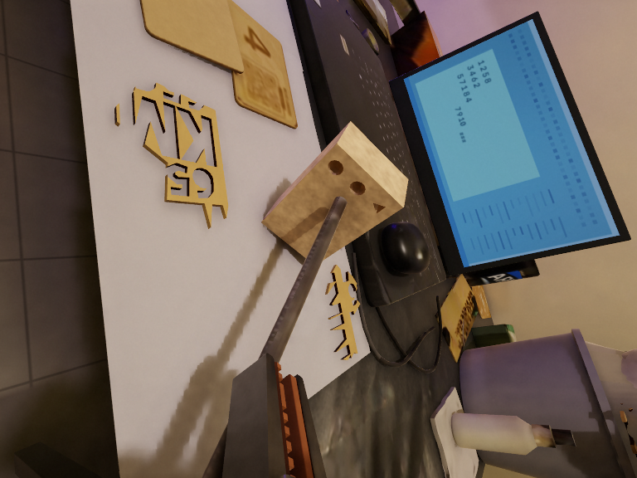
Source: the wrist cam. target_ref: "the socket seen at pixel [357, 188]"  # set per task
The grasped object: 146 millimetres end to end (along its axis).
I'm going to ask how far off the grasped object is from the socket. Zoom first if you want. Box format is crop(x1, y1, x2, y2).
crop(290, 150, 390, 250)
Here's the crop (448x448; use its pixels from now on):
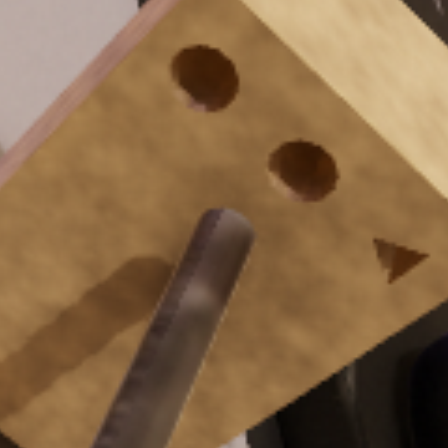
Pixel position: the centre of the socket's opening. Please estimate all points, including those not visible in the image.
x=302, y=172
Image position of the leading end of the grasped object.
x=226, y=231
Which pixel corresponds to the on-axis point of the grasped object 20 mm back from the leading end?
x=177, y=340
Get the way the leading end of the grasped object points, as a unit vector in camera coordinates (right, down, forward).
[0.34, -0.73, 0.60]
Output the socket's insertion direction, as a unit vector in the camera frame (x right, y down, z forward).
[0.30, -0.64, 0.71]
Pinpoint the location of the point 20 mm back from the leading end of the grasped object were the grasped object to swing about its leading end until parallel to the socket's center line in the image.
x=185, y=325
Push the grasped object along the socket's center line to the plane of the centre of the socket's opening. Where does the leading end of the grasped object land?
x=234, y=213
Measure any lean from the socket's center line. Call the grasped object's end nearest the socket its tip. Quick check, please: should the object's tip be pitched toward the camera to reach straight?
No
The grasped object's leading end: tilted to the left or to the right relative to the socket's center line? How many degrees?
1° right
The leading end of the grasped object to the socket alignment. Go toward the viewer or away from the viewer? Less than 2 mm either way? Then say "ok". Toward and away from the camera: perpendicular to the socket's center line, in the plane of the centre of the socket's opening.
toward
